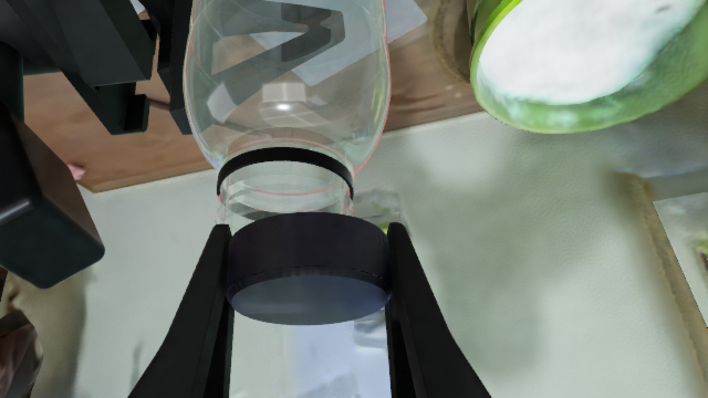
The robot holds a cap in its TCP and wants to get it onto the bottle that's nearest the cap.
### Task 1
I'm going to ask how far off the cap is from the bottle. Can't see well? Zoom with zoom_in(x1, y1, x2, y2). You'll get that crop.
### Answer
zoom_in(140, 10, 510, 380)
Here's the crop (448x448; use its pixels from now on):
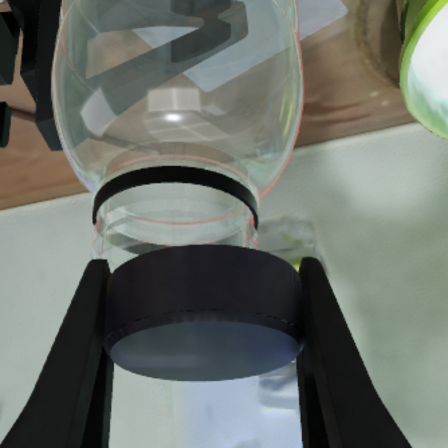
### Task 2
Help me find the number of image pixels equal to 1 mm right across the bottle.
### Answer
4.4
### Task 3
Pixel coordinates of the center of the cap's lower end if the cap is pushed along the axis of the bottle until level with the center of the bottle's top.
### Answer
(205, 246)
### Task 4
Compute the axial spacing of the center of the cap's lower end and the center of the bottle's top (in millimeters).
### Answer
9.6
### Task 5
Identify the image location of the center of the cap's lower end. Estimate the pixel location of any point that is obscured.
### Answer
(205, 288)
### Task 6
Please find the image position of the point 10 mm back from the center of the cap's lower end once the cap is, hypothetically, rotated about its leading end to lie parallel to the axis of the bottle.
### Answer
(204, 335)
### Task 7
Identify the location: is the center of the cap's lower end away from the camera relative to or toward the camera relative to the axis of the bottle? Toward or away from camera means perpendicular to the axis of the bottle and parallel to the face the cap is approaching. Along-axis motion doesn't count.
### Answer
Toward
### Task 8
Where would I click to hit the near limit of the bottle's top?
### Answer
(173, 237)
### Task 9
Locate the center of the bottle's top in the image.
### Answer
(174, 275)
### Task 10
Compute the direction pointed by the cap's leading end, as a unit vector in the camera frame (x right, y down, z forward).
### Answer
[-0.05, -0.88, 0.48]
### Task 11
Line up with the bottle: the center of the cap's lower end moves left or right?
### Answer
Left
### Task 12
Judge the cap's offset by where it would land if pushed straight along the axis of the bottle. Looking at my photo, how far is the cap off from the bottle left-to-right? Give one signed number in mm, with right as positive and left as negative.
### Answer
+6.6 mm
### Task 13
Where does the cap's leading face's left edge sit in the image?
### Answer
(107, 288)
